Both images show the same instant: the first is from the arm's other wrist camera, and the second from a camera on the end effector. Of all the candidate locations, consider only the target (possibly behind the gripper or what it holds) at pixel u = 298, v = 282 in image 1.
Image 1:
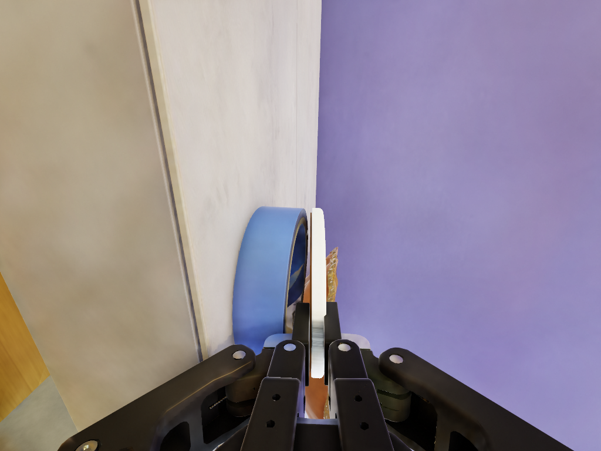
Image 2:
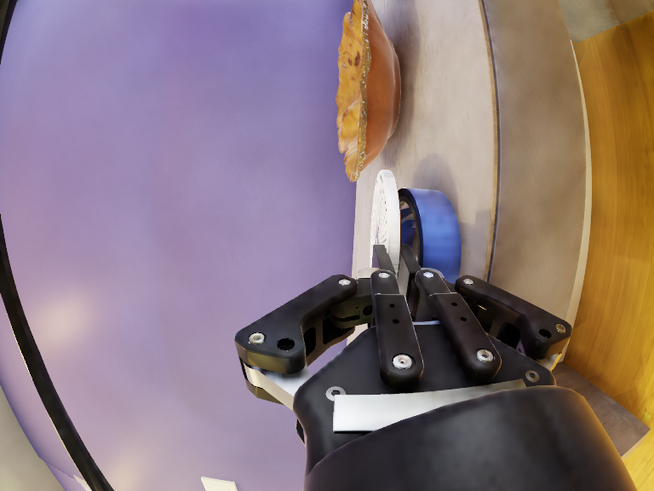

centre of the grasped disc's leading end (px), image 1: (310, 288)
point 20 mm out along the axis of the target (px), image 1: (330, 285)
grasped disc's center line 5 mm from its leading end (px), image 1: (317, 288)
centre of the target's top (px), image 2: (397, 253)
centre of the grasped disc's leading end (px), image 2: (387, 242)
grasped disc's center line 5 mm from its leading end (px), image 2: (380, 242)
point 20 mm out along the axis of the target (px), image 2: (370, 253)
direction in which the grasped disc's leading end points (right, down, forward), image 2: [1.00, 0.03, -0.06]
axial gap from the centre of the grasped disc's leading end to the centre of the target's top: 6.6 mm
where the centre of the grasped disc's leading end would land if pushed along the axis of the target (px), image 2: (396, 242)
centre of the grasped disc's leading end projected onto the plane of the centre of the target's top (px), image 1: (300, 287)

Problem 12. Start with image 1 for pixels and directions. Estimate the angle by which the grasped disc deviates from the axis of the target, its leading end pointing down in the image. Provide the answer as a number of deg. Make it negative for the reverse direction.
5

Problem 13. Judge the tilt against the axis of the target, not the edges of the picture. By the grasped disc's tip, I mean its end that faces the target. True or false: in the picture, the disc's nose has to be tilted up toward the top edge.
True

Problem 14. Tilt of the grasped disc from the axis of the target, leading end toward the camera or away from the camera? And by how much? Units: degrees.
toward, 5°

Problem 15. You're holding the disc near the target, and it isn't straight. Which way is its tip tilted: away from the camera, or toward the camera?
toward

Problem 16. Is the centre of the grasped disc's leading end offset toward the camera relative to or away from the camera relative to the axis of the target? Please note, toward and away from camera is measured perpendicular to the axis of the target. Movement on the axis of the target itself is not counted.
away

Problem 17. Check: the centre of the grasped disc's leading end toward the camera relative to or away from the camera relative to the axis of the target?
away
